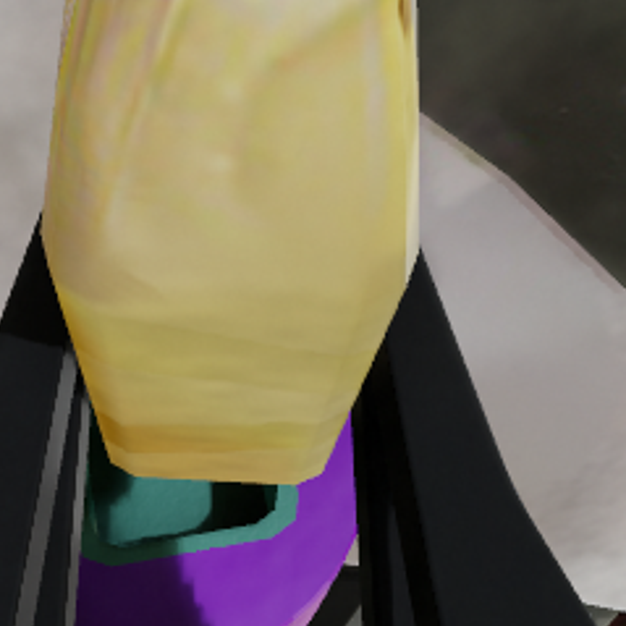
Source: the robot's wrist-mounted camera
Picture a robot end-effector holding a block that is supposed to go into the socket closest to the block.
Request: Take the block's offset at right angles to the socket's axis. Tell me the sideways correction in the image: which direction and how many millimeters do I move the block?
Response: Left, 6 mm
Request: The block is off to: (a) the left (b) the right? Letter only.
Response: b
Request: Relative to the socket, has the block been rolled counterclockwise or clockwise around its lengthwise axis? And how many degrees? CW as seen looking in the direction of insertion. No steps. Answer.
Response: 13 degrees clockwise
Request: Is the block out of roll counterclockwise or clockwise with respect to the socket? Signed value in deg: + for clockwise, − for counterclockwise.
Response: 13
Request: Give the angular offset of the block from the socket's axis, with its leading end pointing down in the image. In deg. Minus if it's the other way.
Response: -3
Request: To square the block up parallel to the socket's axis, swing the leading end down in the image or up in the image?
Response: down
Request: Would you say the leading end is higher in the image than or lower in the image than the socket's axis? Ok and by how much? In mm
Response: 2 mm lower
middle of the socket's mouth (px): (176, 458)
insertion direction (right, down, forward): [-0.01, 0.45, 0.90]
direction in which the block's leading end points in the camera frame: [0.00, 0.40, 0.92]
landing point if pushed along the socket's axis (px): (215, 468)
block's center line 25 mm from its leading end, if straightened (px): (224, 322)
